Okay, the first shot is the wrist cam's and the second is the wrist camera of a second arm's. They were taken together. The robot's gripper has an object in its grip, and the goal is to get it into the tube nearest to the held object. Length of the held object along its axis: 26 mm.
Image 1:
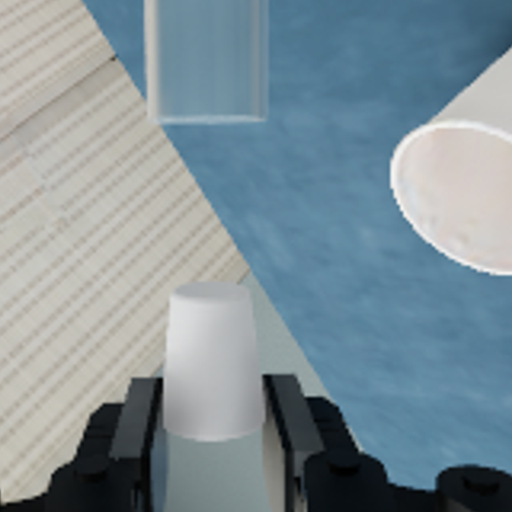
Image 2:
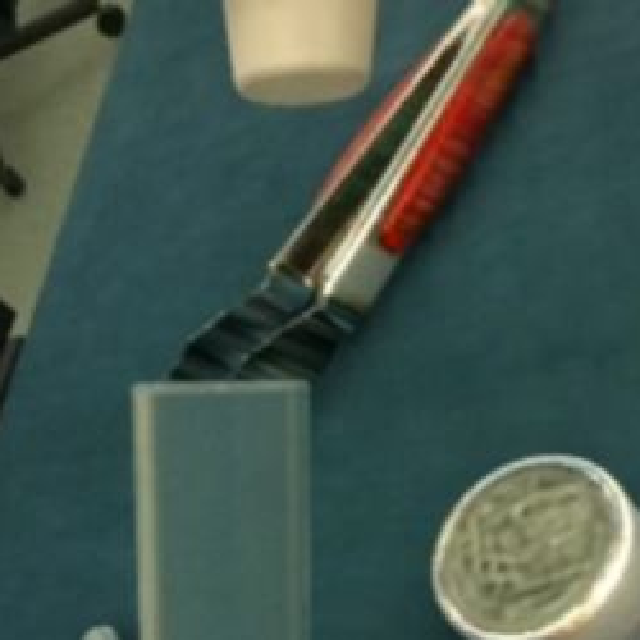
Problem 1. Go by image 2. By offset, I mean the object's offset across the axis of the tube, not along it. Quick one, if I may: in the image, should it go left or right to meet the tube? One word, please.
left
